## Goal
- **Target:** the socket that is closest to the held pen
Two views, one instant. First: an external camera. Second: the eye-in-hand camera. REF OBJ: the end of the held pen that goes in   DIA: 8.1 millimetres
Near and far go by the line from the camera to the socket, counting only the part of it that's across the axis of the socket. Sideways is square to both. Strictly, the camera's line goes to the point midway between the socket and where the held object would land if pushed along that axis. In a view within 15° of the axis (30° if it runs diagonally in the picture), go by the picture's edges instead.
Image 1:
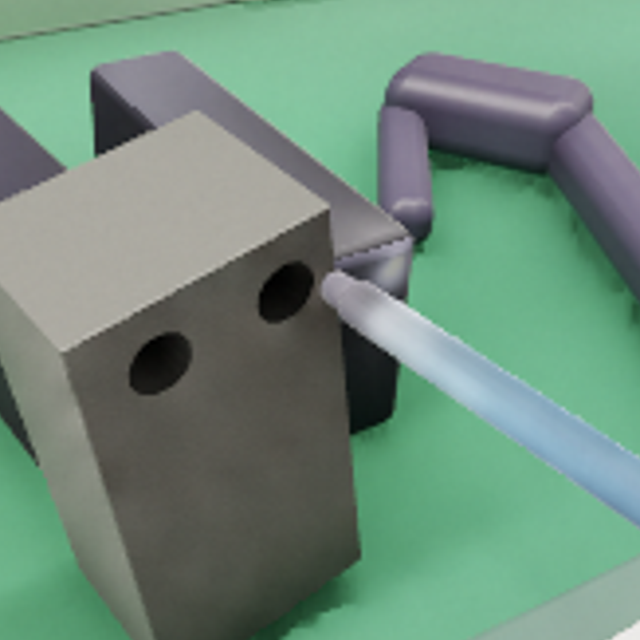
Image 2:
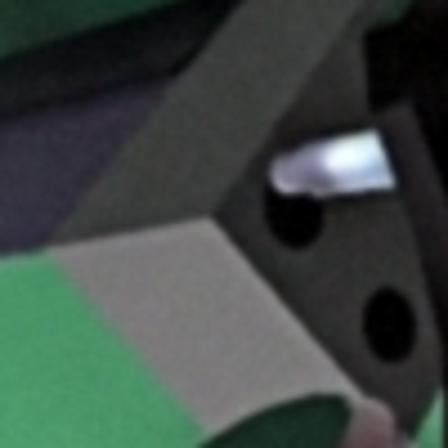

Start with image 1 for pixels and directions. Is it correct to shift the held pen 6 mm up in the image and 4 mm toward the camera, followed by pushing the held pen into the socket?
No. That move goes the wrong way. Swing the held pen's back end 3° down in the image and 5° away from the camera, pivoting on its leading end. Move the held pen 6 mm down in the image and 4 mm toward the camera. Then push it straight in.
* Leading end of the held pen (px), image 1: [333, 285]
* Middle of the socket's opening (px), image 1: [286, 292]
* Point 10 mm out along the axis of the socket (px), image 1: [320, 321]
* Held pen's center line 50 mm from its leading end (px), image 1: [540, 425]
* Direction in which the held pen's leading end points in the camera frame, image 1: [-0.59, -0.42, 0.69]
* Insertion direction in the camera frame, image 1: [-0.60, -0.50, 0.63]
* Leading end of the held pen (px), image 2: [285, 173]
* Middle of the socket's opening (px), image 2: [294, 210]
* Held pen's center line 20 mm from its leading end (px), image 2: [374, 159]
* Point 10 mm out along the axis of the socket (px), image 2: [339, 200]
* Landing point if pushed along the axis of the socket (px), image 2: [266, 177]
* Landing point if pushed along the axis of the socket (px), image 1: [317, 273]
